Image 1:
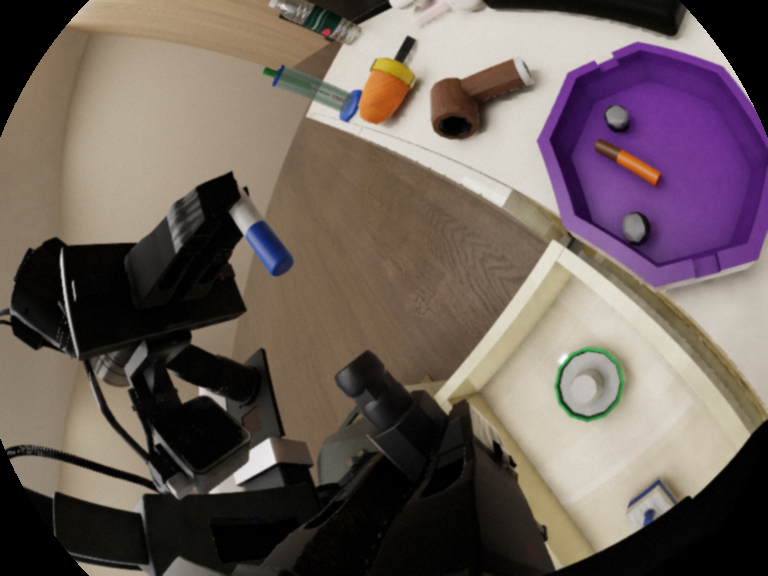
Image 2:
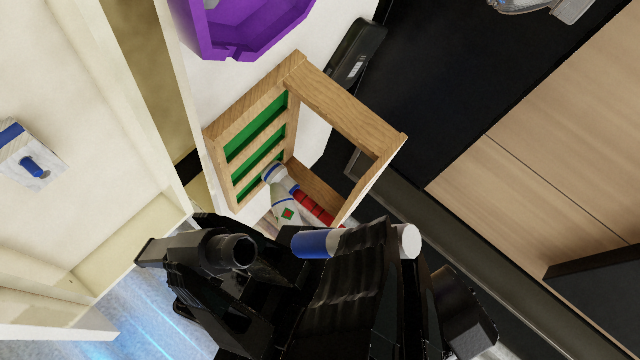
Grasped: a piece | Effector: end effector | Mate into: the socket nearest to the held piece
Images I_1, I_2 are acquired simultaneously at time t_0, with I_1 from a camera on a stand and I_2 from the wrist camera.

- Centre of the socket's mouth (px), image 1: (351, 363)
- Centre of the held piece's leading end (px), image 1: (283, 268)
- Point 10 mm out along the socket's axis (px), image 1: (328, 335)
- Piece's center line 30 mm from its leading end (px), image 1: (239, 206)
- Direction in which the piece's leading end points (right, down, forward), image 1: [0.65, 0.75, -0.14]
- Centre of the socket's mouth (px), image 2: (245, 250)
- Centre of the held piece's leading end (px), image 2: (299, 244)
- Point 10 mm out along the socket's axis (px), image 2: (260, 250)
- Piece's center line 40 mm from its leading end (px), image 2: (399, 241)
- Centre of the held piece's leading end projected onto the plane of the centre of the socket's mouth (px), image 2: (240, 246)
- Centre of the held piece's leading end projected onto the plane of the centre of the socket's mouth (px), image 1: (355, 359)
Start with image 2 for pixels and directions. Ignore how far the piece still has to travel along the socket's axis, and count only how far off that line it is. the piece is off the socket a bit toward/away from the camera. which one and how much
toward, 2.0 mm
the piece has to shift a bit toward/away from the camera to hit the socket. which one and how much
away, 2.0 mm
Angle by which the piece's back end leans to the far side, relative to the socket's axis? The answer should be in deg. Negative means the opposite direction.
-1.4
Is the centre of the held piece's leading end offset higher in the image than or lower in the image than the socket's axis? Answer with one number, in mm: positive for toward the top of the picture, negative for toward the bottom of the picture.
1.6
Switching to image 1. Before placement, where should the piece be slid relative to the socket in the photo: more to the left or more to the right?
It should be slid more to the left.
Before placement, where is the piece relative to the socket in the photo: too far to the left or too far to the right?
It's too far to the right.
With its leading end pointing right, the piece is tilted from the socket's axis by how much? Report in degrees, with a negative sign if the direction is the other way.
0.1
